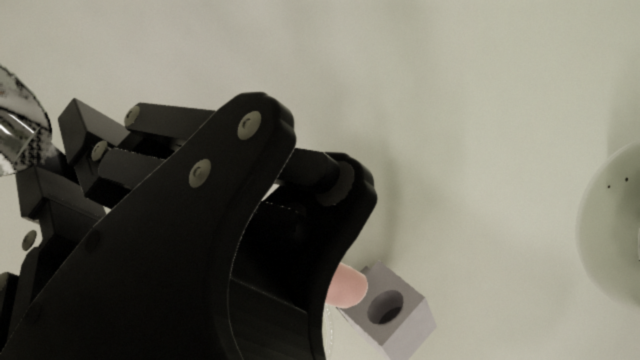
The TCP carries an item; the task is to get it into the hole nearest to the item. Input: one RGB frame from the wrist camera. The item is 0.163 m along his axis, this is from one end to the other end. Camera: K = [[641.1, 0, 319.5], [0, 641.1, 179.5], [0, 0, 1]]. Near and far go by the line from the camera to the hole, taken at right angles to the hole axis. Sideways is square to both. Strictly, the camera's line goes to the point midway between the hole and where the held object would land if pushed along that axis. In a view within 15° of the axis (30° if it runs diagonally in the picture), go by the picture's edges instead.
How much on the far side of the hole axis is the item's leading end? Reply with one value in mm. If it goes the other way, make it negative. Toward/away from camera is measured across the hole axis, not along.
-4
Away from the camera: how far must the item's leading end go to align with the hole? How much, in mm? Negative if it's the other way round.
+4
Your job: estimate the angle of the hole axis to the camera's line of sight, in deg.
20°
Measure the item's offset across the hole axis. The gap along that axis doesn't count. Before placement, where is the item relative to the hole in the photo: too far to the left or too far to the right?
It's too far to the left.
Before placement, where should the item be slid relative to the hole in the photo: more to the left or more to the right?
It should be slid more to the right.
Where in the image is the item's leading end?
(359, 294)
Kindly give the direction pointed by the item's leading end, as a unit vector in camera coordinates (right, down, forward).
[0.57, 0.36, 0.74]
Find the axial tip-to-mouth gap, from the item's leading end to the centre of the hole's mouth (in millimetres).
35 mm
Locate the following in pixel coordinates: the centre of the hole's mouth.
(385, 307)
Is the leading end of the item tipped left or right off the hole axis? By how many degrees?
Right, 19°
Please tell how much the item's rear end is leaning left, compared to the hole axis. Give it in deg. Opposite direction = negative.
+19
